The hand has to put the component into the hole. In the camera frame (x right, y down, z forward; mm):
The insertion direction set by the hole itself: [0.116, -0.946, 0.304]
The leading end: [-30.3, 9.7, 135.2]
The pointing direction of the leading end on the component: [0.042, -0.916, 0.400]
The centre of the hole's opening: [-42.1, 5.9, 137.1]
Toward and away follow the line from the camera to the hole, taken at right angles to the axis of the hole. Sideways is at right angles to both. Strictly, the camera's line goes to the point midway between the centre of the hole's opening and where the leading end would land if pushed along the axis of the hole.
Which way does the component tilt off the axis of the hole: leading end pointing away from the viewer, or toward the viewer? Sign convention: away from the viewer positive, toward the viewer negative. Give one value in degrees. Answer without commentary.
7

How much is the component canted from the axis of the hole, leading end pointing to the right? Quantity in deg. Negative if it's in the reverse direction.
-2

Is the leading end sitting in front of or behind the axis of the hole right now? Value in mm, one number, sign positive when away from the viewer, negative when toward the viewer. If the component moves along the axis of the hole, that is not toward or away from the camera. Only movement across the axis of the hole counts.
-4.1

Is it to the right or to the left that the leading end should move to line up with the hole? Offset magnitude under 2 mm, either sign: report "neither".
left
